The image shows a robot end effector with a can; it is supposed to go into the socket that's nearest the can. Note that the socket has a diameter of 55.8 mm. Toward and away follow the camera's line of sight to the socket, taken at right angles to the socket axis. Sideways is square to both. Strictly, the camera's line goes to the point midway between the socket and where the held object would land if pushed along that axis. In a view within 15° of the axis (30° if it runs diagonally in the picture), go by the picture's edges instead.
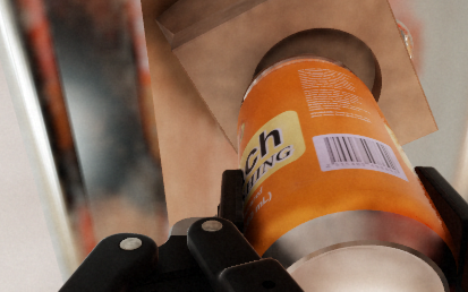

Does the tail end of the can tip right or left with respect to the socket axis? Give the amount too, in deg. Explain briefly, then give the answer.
Leading end at [302, 111]
50 mm back along its center line: [322, 181]
If it were straight, that would be at [325, 183]
The difference has a component of 3.0 px left
At about 3.0 px/mm, that's 3.0 / 3.0 = 1.0 mm
Its tail end leans asin(1.0 / 50) = 1° that way, so its leading end points right
=> left, 1°

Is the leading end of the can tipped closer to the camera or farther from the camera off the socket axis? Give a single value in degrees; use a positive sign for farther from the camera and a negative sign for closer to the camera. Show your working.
If it were straight, the can would be seen about 31° from end-on
It's seen about 29° from end-on
Its tail end leans 31 - 29 = 2° closer to the camera, so its leading end points farther from the camera
=> 2

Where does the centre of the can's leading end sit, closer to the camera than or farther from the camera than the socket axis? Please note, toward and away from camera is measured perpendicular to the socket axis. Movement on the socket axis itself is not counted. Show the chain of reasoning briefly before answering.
Leading end at [302, 111], socket at [315, 90]
Gap along the axis ≈ 5.3 mm
Pushed straight in, it lands at [301, 105]
Its miss has a component of 9.2 px farther from the camera
Scale that way ≈ 2.03 px/mm
Offset = 9.2 / 2.03 = 4.5 mm
=> farther

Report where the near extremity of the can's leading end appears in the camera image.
[282, 56]

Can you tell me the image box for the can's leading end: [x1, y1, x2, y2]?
[240, 52, 366, 163]

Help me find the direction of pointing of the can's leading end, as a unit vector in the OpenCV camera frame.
[0.01, -0.47, 0.88]
